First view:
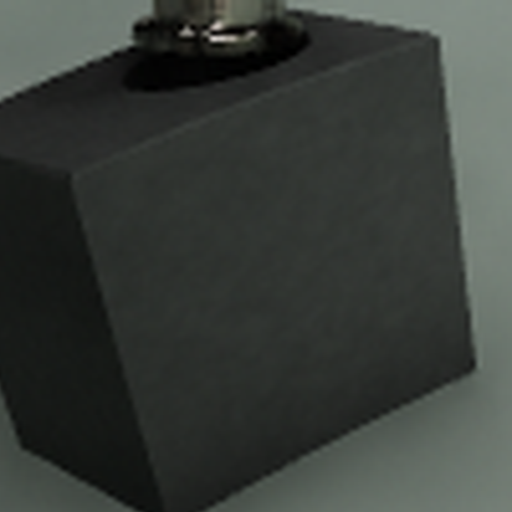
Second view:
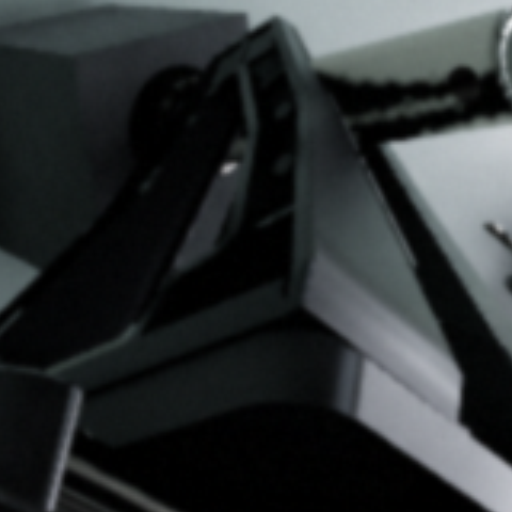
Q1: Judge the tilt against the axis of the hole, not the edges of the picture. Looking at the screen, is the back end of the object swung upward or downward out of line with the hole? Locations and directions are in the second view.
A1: upward
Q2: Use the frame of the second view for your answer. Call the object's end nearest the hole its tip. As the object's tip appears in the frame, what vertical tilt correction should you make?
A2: Tip tilted up
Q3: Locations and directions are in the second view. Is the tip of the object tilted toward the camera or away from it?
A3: away
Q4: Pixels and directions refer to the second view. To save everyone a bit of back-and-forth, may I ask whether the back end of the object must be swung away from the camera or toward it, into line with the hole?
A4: Away
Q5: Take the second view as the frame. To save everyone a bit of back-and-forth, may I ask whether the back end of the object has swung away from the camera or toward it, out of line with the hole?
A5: Toward
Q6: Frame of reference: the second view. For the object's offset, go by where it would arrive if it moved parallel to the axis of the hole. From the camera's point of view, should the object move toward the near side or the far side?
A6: Toward the near side.
